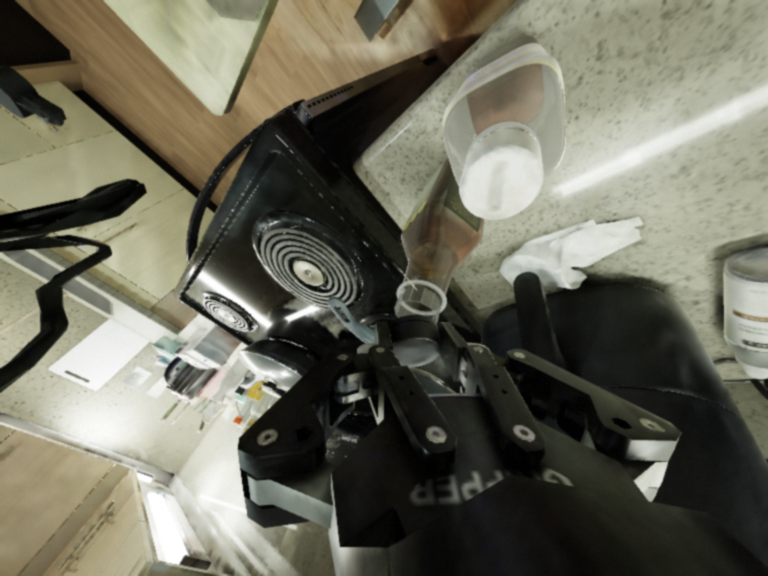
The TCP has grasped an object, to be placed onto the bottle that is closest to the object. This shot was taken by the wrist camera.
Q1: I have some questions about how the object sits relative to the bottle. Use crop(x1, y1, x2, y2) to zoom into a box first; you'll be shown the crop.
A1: crop(390, 270, 490, 370)
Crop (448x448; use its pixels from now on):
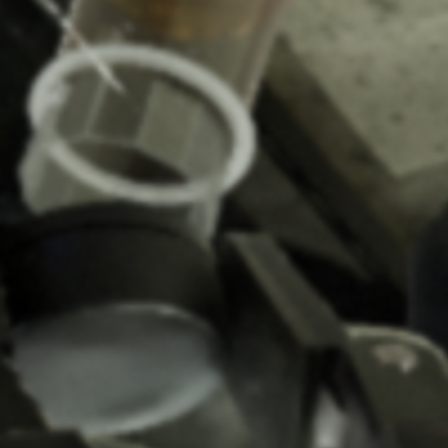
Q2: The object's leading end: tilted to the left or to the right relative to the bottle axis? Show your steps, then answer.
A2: Leading end at (91, 275)
10 mm back along its center line: (99, 329)
If it were straight, that would be at (75, 328)
The difference has a component of 23.9 px to the right
At about 6.67 px/mm, that's 23.9 / 6.67 = 3.6 mm
Its rear end leans asin(3.6 / 10) = 21° that way, so its leading end points to the left
So: Left
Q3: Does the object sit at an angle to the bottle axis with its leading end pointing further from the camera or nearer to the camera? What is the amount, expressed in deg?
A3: Further, 6°
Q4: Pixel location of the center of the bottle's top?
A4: (114, 202)
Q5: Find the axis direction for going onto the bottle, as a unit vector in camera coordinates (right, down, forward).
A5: [0.32, -0.70, 0.64]
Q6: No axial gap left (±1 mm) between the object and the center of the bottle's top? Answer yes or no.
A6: No
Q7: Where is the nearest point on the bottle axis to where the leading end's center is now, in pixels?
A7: (94, 267)
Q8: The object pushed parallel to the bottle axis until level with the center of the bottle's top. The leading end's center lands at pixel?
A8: (111, 210)
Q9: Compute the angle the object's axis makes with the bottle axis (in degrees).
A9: 22°
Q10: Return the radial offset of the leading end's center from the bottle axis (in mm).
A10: 2.5 mm
